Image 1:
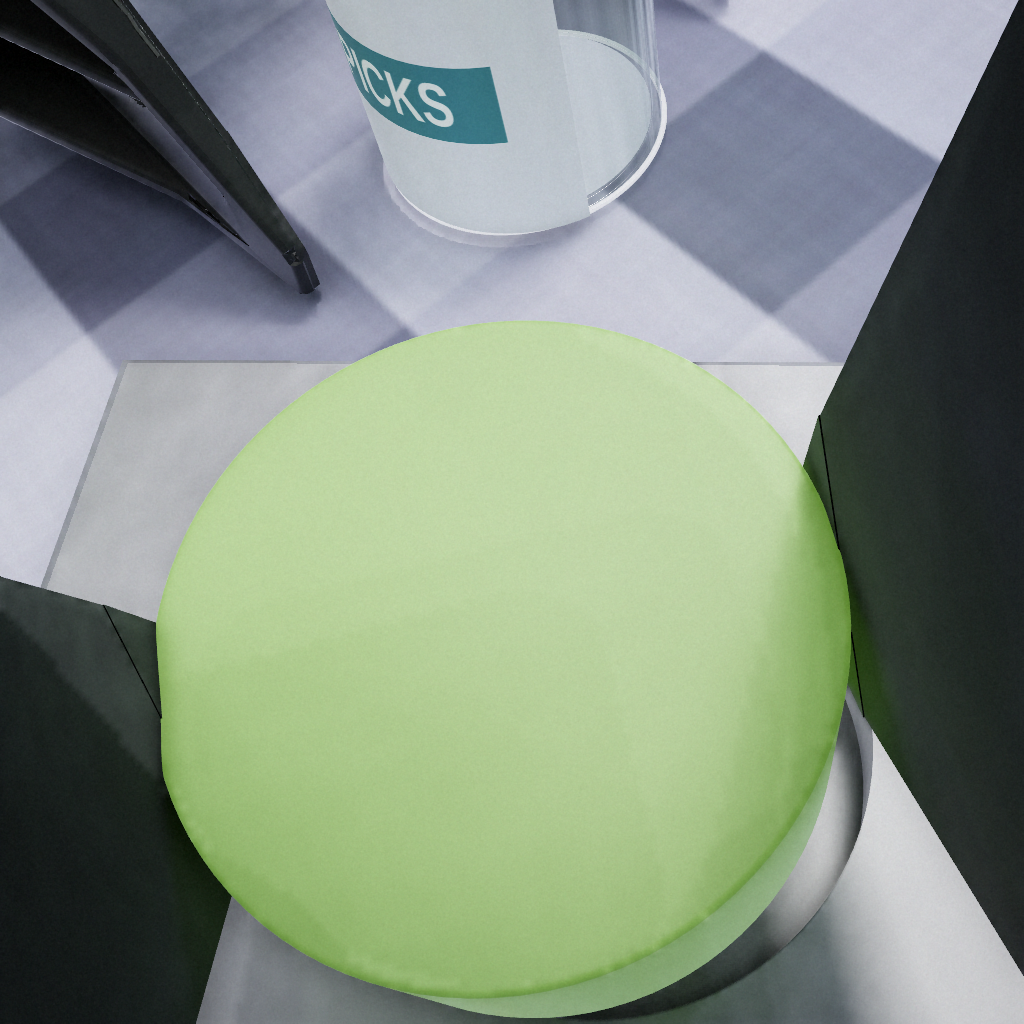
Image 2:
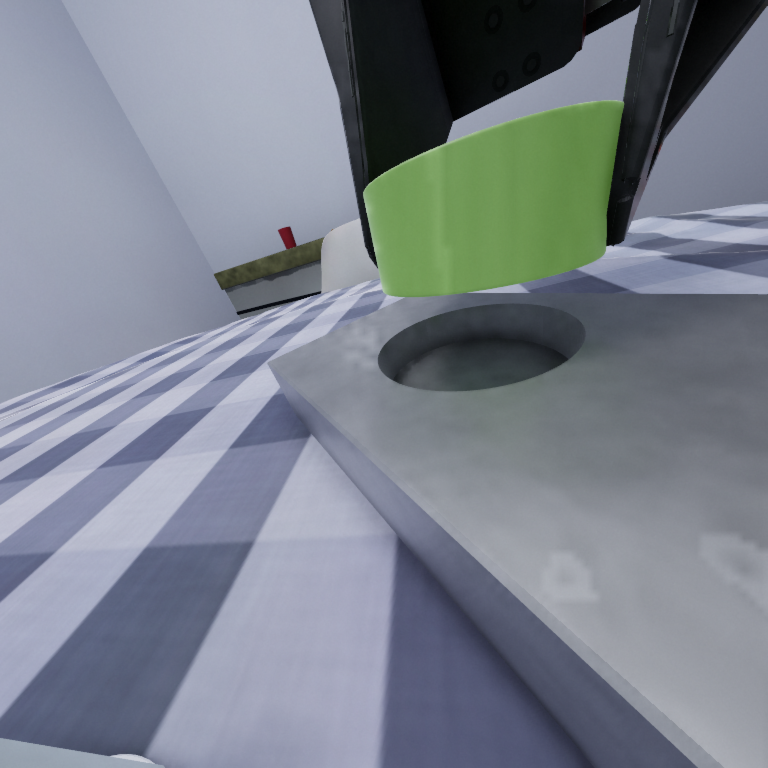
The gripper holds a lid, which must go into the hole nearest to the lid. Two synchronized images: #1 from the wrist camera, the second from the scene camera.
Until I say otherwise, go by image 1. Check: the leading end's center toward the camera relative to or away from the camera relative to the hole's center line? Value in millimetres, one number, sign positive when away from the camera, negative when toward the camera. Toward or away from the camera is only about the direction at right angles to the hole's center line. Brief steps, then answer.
Image 1: leading end at (535, 704), hole at (590, 727)
Image 2: leading end at (478, 270), hole at (467, 337)
Let g be the gap along the axis, d the offset away from image 1's camera, and s the offset to the right in image 1
s ≈ -3.9 mm
In image 1 it looks 3.5 mm out along the axis: 0.36 g + 0.93 d + 0.04 s = 3.5
In image 2 it looks 16.2 mm out along the axis: 0.92 g - 0.39 d + 0.09 s = 16.2
Solving: g = 16.9 mm, d = -2.6 mm
=> -2.6
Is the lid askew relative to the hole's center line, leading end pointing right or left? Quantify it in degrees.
2° right
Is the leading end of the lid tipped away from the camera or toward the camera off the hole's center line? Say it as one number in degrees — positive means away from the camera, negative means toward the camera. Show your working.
If it were straight, the lid would be seen about 23° from end-on
It's seen about 19° from end-on
Its tail end leans 23 - 19 = 4° toward the camera, so its leading end points away from the camera
=> 4
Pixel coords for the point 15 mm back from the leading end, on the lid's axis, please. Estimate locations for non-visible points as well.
(500, 645)
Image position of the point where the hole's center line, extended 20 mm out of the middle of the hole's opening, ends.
(561, 647)
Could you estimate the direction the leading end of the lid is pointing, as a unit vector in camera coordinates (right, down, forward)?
[0.19, 0.43, 0.88]
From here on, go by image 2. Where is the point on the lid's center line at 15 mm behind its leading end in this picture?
(475, 200)
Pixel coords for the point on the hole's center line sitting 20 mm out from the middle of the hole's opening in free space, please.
(459, 263)
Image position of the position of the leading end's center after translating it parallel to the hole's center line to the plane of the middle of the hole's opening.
(483, 332)
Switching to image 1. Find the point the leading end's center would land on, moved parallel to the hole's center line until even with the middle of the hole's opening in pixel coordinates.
(563, 766)
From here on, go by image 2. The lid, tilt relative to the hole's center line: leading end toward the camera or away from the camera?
toward
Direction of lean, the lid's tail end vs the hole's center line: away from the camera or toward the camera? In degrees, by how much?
3° away
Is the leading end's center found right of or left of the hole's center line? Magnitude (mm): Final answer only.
4.3 mm right
